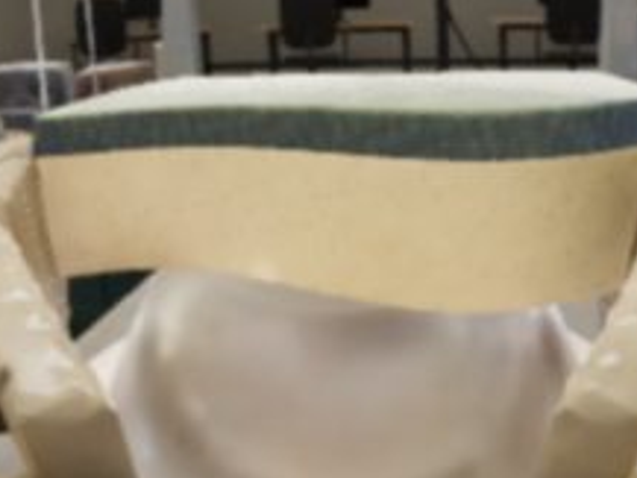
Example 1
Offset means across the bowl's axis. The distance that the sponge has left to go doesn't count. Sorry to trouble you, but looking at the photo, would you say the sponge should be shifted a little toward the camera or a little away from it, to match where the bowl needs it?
away
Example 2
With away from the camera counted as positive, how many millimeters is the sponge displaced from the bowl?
-8.6 mm
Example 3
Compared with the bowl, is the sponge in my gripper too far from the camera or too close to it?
It's too close to the camera.
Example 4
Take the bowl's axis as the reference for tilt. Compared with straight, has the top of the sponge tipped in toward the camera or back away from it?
It has tipped 3 degrees back away from the camera.
